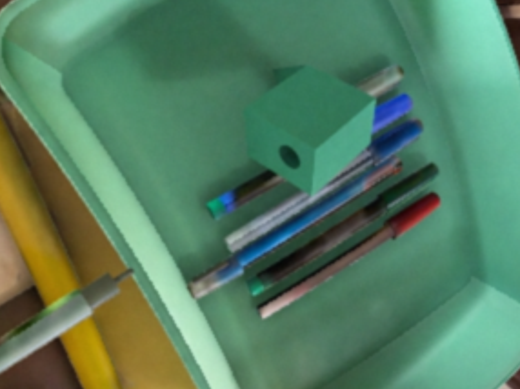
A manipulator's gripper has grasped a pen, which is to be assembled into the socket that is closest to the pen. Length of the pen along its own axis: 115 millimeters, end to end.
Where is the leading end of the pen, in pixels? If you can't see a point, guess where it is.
(133, 269)
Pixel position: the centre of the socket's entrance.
(289, 157)
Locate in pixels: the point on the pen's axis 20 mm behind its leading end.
(81, 303)
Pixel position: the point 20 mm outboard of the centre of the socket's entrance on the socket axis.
(257, 183)
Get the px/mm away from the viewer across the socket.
1.5
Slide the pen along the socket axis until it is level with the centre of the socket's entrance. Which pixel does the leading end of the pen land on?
(289, 147)
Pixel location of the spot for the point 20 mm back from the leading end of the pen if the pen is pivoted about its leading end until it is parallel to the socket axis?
(84, 307)
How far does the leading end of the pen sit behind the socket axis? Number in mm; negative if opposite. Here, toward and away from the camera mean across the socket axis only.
-3.6
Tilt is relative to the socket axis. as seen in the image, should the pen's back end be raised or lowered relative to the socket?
it should be lowered.
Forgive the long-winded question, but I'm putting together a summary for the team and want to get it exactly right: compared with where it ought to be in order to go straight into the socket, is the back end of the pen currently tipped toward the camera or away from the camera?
Away
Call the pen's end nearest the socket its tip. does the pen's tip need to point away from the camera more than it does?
yes
